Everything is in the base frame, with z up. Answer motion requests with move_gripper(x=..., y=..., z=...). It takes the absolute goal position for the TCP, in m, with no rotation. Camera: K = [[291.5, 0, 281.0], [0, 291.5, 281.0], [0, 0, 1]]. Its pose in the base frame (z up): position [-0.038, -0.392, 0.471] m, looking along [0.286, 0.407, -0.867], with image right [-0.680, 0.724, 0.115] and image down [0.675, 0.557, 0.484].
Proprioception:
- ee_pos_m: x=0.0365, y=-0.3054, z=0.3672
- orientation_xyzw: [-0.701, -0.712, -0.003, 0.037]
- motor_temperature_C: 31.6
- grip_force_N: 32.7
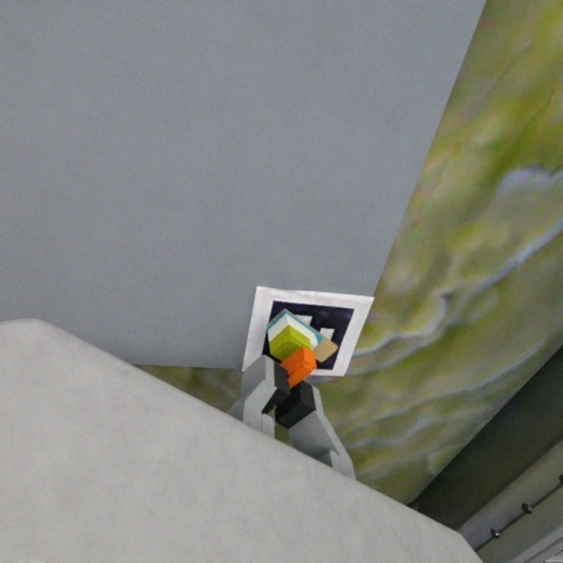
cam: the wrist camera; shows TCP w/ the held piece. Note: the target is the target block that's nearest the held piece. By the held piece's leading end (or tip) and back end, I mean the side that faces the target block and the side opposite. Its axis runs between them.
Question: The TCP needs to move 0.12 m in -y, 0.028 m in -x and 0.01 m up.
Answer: move_gripper(x=0.0085, y=-0.4254, z=0.3772)
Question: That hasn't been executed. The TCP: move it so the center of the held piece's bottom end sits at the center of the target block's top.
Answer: move_gripper(x=0.0323, y=-0.3045, z=0.3613)
